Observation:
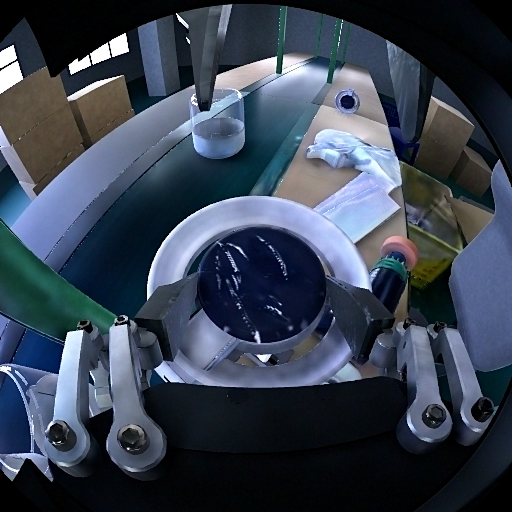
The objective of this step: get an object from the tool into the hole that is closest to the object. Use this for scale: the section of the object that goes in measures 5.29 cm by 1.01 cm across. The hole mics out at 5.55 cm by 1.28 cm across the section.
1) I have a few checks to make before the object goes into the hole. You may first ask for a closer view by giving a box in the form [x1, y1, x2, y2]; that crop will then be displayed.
[200, 300, 300, 400]
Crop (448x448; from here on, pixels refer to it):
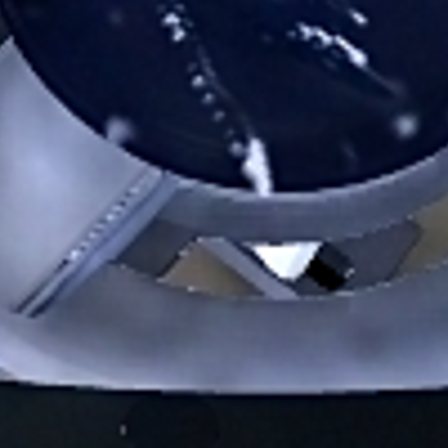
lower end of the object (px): (233, 218)
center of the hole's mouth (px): (277, 229)
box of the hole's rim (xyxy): [197, 162, 358, 295]
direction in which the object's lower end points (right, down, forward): [-0.04, 0.57, 0.82]
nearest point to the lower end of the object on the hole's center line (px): (281, 217)
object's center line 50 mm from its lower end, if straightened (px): (236, 183)
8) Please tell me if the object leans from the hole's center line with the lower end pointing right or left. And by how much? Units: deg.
left, 1°
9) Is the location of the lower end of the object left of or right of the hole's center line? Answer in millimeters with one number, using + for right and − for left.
-14.4
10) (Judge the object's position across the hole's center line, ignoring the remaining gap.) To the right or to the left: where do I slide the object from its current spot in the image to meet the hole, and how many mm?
To the right, 14.4 mm
